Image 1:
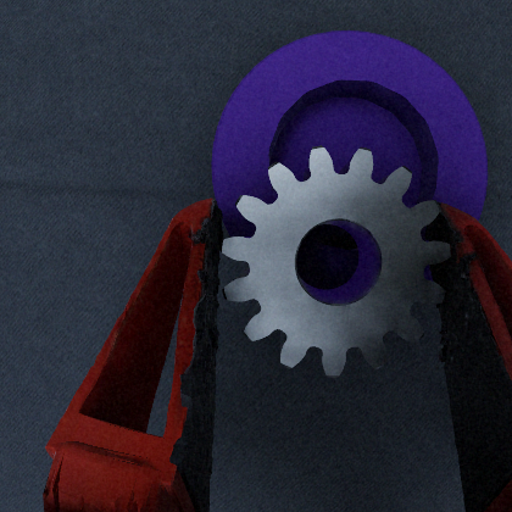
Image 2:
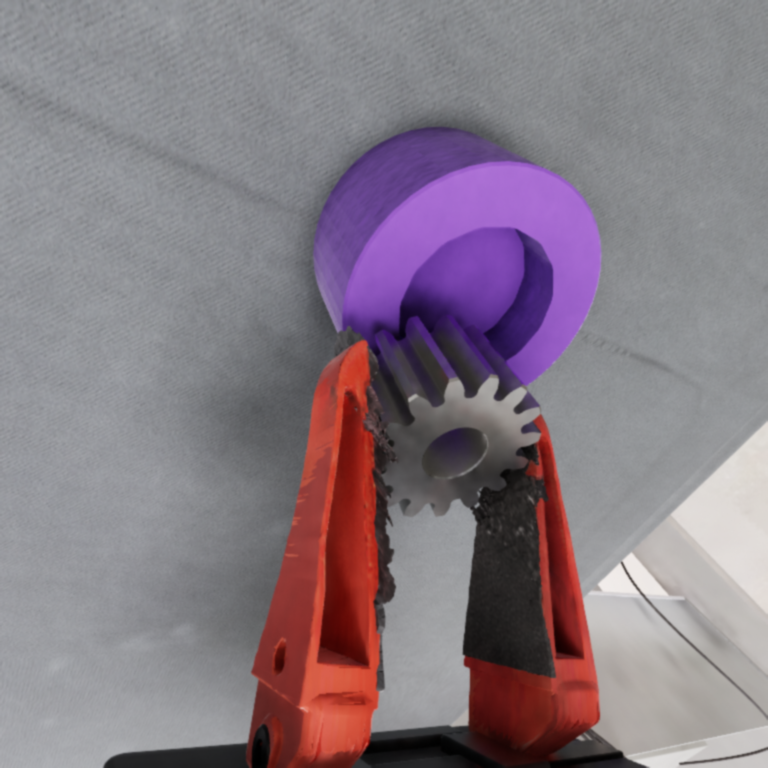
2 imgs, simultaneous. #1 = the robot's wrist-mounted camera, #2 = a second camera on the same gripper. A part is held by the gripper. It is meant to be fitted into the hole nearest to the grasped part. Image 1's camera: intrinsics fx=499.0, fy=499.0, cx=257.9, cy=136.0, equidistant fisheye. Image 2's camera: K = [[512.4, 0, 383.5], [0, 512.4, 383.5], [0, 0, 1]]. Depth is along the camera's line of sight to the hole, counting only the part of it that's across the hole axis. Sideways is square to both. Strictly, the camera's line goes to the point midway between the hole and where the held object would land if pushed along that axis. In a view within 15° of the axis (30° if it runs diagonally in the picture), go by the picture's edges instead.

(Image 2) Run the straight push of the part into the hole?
Not yet. Shift the part 23.9 mm right and 3.8 mm toward the camera. Then push it straight in.
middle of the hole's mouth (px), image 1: (355, 162)
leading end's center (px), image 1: (326, 256)
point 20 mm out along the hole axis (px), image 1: (370, 146)
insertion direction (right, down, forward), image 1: [0.04, 0.21, 0.98]
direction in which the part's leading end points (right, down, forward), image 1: [0.05, 0.20, 0.98]
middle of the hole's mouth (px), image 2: (478, 309)
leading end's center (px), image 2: (418, 385)
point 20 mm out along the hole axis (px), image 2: (515, 350)
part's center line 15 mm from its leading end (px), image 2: (438, 423)
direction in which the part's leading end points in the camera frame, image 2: [-0.27, -0.59, 0.76]
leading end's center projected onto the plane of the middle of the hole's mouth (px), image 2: (410, 372)
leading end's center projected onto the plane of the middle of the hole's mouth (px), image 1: (323, 256)
